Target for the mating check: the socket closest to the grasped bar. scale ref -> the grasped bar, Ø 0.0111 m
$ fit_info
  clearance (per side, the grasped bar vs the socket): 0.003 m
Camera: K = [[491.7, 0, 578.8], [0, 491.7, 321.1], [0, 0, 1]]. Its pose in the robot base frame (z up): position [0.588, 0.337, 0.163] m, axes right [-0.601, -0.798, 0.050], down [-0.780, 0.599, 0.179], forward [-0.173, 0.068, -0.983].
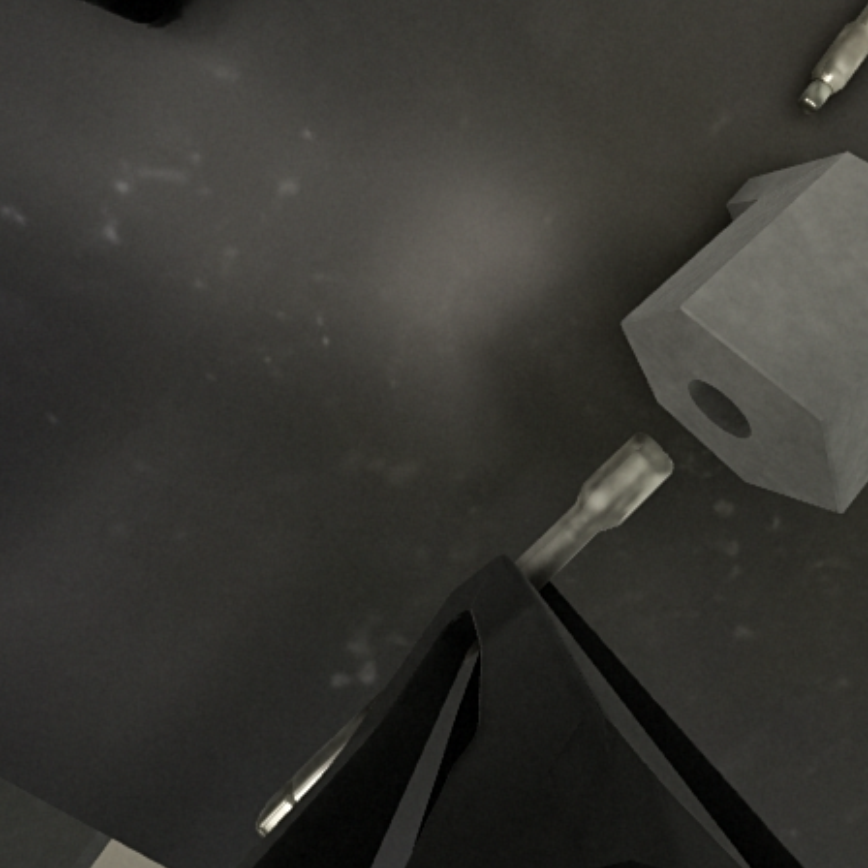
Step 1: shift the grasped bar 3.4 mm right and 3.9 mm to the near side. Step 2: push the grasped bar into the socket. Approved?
Not yet. Swing the grasped bar's rear end 4 degrees to the near side, pivoting on its leading end. Then make that move, and push it straight in.
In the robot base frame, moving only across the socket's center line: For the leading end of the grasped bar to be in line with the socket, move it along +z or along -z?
+z
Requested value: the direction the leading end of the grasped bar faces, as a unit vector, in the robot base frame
[0.01, -0.96, -0.29]
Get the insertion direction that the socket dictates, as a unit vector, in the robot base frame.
[0.00, -0.93, -0.36]
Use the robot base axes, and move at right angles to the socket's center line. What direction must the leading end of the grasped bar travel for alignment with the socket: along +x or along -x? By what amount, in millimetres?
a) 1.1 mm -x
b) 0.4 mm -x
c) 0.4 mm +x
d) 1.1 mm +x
a
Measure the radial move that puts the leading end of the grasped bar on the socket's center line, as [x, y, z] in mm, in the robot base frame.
[-1.1, -1.8, 4.7]
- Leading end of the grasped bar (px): (657, 448)
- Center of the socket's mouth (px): (718, 409)
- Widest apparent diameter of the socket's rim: 82 px
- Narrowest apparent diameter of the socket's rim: 29 px
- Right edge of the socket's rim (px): (748, 437)
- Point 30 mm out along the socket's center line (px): (622, 509)
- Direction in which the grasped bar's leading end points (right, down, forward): [0.74, -0.63, 0.22]
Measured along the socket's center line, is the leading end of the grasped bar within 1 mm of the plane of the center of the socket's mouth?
No
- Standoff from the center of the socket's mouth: 15.0 mm
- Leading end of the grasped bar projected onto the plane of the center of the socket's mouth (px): (702, 402)
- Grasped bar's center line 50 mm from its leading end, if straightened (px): (479, 631)
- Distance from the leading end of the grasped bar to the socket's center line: 5.2 mm
